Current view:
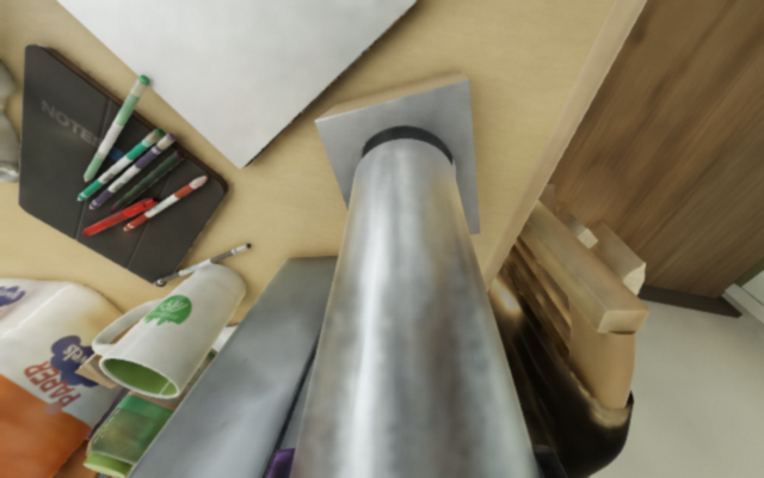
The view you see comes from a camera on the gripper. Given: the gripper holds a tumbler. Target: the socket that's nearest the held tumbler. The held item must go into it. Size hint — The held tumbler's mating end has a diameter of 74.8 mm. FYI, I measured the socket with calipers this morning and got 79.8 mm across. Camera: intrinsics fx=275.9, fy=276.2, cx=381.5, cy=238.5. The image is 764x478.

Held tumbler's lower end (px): (403, 184)
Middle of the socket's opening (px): (403, 179)
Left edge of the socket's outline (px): (353, 171)
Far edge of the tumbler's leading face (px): (396, 220)
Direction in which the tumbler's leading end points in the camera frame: [0.04, -0.73, 0.68]
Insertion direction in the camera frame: [0.13, -0.58, 0.80]
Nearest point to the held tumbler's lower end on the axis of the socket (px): (402, 184)
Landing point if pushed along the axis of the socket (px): (404, 178)
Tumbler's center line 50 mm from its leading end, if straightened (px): (397, 219)

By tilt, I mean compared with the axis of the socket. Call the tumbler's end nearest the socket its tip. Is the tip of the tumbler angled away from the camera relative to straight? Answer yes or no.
no

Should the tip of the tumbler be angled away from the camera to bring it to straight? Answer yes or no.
yes
